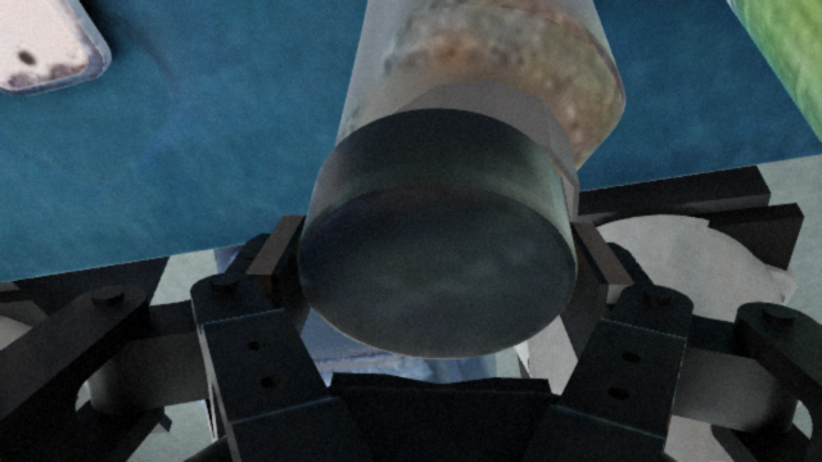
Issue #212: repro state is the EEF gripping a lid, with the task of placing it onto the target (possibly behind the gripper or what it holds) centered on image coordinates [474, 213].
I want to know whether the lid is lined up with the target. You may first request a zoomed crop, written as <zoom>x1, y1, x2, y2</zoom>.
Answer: <zoom>340, 0, 790, 450</zoom>
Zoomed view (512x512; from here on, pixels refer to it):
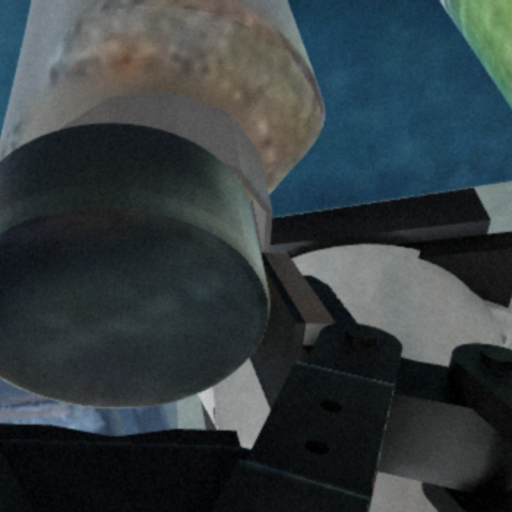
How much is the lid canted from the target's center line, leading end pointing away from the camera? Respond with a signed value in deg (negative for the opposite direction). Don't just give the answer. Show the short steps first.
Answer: If it were straight, the lid would be seen about 44° from end-on
It's seen about 44° from end-on
Its tail end leans 44 - 44 = 0°
So: 0
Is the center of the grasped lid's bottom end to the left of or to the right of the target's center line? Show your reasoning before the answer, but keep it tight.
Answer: Leading end at x=110, y=238, target at x=152, y=243
Gap along the axis ≈ 6.7 mm
Pushed straight on, it lands at x=110, y=217
Its miss has a component of 41.2 px to the left
Scale that way ≈ 4.42 px/mm
Offset = 41.2 / 4.42 = 9.3 mm
So: left
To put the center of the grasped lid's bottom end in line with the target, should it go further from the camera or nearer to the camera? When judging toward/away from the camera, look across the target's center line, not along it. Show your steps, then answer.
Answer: Leading end at x=110, y=238, target at x=152, y=243
Gap along the axis ≈ 6.7 mm
Pushed straight on, it lands at x=110, y=217
Its miss has a component of 25.7 px nearer to the camera
Scale that way ≈ 3.2 px/mm
Offset = 25.7 / 3.2 = 8.0 mm
So: further
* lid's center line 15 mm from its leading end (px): x=109, y=290
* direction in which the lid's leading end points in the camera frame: [0.04, -0.72, 0.69]
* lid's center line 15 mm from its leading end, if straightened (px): x=109, y=290
